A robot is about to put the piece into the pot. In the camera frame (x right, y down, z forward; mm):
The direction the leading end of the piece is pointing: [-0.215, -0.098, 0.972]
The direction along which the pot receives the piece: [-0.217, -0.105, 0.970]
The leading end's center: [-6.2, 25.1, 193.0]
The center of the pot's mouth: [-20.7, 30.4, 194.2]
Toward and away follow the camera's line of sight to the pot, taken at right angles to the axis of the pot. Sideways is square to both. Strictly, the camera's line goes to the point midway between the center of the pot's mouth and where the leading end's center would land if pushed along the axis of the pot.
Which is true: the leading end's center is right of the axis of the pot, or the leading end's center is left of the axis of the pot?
Right
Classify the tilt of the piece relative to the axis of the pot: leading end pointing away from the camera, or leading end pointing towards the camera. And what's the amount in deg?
0°
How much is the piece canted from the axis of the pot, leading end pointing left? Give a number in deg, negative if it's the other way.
0
